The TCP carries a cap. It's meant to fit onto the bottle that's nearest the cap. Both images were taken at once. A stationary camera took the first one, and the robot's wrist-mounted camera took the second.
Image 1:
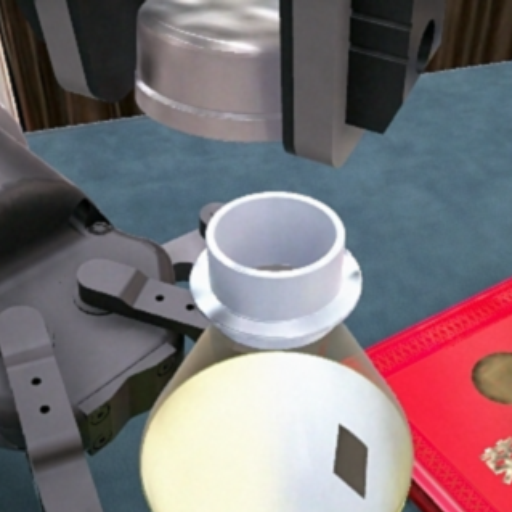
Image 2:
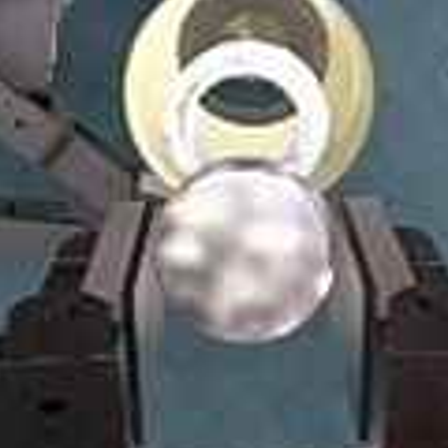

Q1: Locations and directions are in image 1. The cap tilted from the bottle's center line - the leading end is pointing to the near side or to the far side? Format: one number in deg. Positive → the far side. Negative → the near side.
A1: -8
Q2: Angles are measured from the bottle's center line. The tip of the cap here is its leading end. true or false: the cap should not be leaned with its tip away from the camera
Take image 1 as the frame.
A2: false
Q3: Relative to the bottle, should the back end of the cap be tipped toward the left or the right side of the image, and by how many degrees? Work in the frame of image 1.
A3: Toward the left side, 5 degrees
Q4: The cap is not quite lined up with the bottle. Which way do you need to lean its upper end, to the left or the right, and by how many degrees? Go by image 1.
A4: To the left, 5°
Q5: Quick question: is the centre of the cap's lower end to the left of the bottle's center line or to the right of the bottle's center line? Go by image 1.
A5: left
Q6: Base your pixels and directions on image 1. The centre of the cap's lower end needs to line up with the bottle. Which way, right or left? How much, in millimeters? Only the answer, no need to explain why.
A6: right, 5.8 mm
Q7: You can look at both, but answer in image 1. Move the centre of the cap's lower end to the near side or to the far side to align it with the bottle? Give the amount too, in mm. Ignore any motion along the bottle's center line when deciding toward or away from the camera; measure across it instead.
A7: far side, 11.3 mm
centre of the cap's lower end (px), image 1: [236, 101]
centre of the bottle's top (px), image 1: [275, 230]
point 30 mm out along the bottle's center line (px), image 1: [275, 76]
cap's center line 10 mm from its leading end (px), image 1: [240, 30]
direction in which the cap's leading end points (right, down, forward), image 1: [-0.11, 0.83, 0.55]
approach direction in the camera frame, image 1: [-0.04, 0.74, 0.67]
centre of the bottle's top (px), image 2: [245, 132]
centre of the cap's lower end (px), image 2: [246, 244]
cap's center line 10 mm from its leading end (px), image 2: [246, 251]
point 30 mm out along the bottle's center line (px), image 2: [244, 162]
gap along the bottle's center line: 32.2 mm
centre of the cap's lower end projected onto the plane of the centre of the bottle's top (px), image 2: [247, 198]
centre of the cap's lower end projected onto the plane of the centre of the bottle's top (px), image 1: [243, 273]
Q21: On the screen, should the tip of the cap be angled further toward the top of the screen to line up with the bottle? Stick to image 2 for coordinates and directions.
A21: Yes
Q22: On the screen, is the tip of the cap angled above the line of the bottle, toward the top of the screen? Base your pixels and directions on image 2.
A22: No
